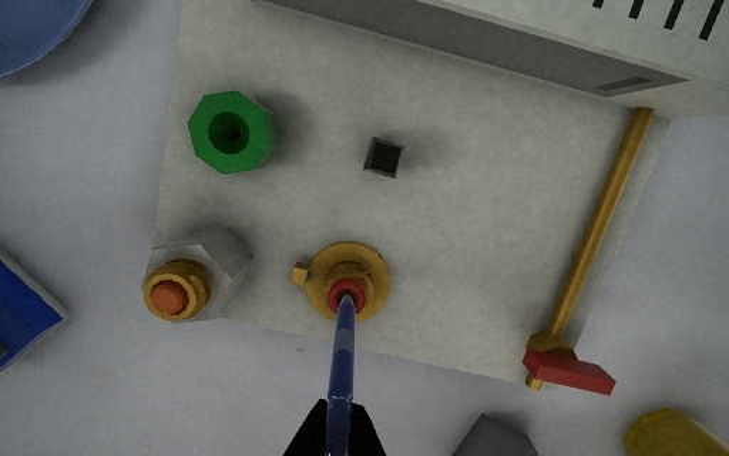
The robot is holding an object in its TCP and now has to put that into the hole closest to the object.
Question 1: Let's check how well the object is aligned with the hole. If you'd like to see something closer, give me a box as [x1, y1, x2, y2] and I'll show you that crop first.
[250, 200, 400, 350]
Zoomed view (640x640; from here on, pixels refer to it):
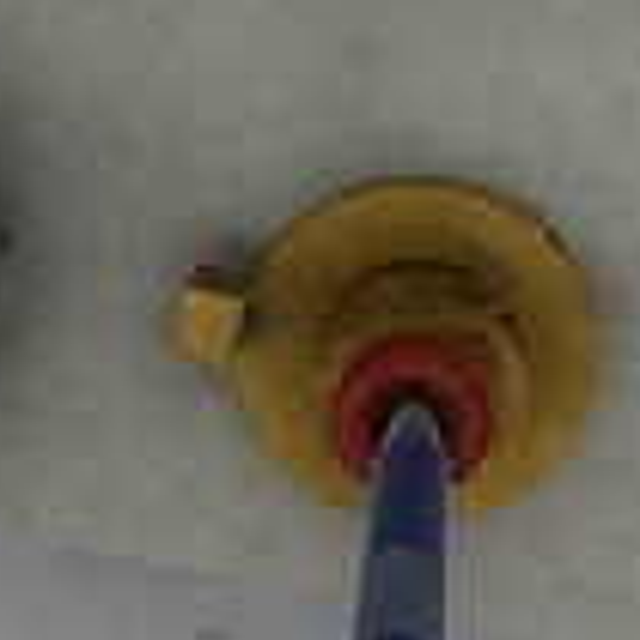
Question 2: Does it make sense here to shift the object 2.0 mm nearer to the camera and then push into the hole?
No. That move goes the wrong way. Tilt the object's back end 6.0° nearer to the camera, pivoting on its leading end. Shift the object 2.0 mm further from the camera. Then slide it straight in.
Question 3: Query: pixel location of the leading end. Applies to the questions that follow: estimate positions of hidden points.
(414, 416)
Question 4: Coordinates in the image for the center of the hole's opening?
(410, 426)
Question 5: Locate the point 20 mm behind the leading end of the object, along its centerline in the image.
(406, 525)
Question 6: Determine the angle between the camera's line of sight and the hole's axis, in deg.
24.6
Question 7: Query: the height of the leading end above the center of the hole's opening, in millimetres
1.7
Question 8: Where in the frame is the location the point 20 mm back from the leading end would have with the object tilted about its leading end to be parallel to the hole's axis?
(407, 505)
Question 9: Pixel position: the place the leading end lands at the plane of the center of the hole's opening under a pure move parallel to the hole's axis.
(415, 409)
